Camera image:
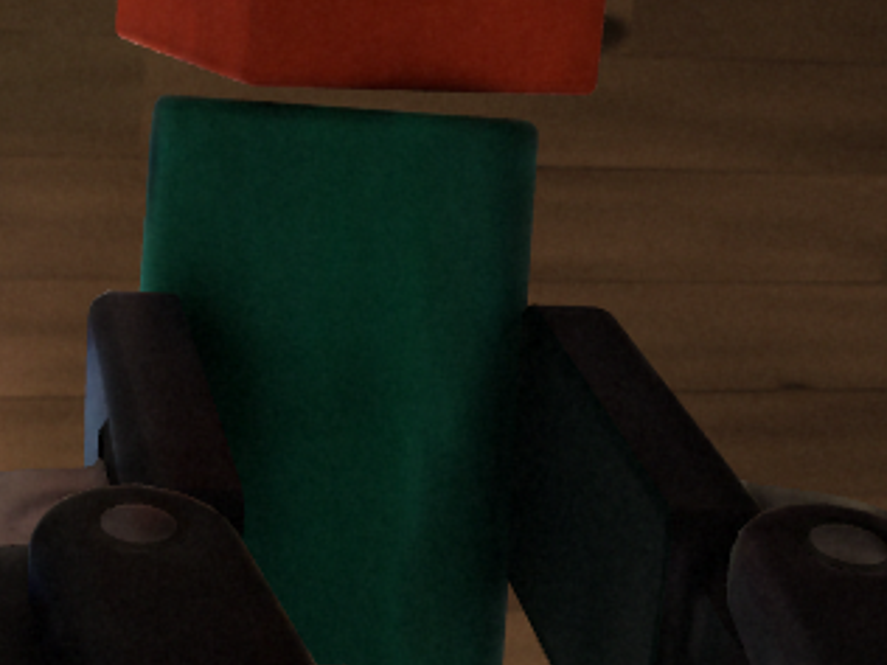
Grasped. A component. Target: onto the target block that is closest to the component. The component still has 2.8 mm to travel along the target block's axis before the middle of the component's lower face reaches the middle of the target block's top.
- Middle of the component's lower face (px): (343, 106)
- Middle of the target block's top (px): (341, 67)
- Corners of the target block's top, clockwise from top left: (109, 39), (423, 51), (600, 99), (241, 87)
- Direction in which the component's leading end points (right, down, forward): [0.07, -1.00, 0.00]
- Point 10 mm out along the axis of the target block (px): (330, 187)
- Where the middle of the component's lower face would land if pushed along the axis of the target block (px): (346, 72)
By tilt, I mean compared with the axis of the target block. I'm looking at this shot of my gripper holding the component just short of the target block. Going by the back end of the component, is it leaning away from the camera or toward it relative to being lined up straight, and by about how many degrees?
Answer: Toward the camera, 7°
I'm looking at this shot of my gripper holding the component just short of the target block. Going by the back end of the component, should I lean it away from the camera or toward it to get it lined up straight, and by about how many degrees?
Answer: Away from the camera, 7°
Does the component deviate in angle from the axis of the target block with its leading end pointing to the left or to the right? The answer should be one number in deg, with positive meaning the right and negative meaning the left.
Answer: -1
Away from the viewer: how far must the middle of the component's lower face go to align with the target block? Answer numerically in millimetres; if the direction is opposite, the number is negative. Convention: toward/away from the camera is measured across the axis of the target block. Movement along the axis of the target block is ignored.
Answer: 2.8
